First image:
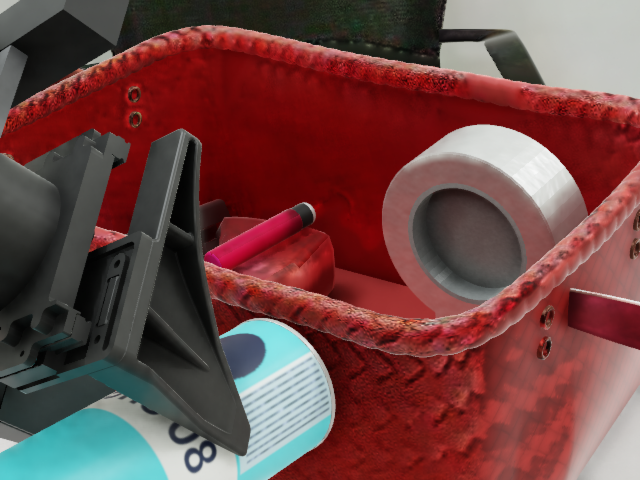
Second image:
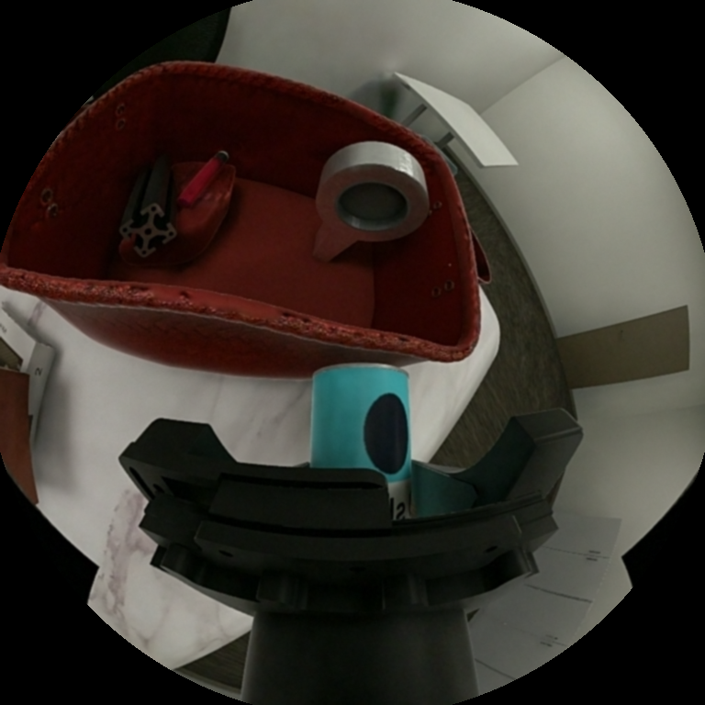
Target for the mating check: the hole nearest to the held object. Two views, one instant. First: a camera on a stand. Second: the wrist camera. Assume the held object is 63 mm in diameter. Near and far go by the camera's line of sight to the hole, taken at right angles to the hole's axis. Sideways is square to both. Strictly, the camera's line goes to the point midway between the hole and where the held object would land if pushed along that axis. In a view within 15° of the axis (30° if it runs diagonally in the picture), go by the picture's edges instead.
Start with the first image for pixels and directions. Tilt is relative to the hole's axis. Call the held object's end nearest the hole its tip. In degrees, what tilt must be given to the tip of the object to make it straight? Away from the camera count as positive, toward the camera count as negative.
-6°
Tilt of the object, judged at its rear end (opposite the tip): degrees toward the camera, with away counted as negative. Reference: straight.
6°
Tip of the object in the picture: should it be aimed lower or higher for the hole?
higher
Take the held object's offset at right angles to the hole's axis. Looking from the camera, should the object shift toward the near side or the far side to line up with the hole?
Near side
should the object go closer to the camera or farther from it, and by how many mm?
closer to the camera, 1.2 mm
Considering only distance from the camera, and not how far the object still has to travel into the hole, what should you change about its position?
Move it closer to the camera
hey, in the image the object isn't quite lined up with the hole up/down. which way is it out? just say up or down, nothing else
up
